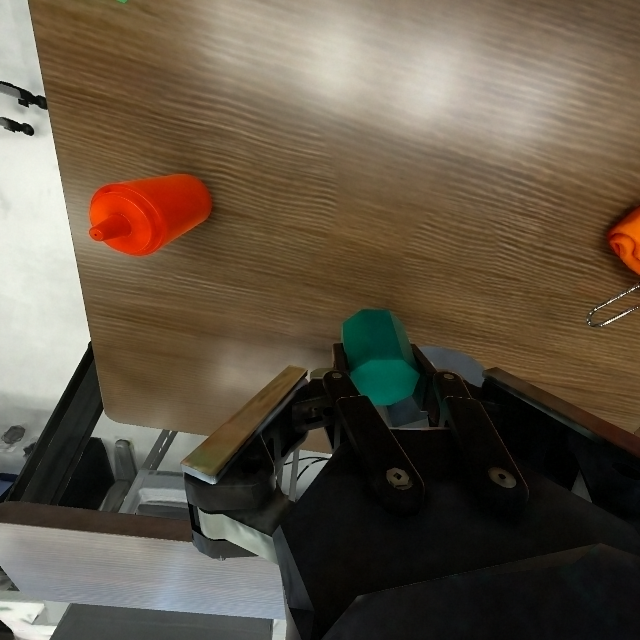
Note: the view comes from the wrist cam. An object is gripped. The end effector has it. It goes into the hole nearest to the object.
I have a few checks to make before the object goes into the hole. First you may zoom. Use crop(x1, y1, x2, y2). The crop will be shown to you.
crop(300, 260, 500, 460)
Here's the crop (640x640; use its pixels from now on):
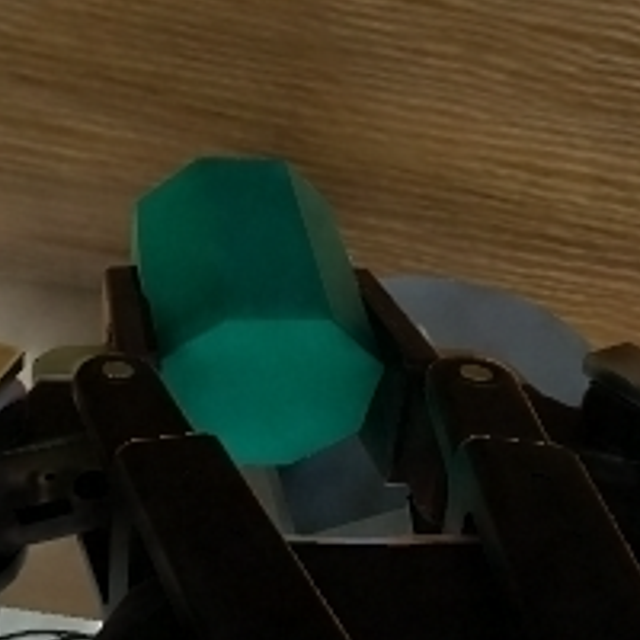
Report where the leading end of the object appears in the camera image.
[302, 357]
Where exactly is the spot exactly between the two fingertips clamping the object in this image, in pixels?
[232, 308]
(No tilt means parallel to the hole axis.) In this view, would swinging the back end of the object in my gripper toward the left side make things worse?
Yes
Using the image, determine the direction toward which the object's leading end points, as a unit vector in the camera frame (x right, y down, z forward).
[0.70, 0.56, 0.45]
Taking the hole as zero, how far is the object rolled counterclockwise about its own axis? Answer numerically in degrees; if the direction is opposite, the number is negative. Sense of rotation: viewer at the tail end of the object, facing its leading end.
-7
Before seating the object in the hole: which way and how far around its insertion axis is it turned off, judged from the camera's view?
clockwise 7°
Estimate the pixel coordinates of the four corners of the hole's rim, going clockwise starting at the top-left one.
[242, 382], [422, 324], [513, 476], [285, 541]
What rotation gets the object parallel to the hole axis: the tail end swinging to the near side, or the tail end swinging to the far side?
Far side
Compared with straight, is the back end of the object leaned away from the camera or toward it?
Toward the camera
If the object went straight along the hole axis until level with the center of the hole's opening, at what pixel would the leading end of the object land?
[330, 429]
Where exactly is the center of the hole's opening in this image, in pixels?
[360, 423]
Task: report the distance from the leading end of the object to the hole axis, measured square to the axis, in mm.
5.8 mm
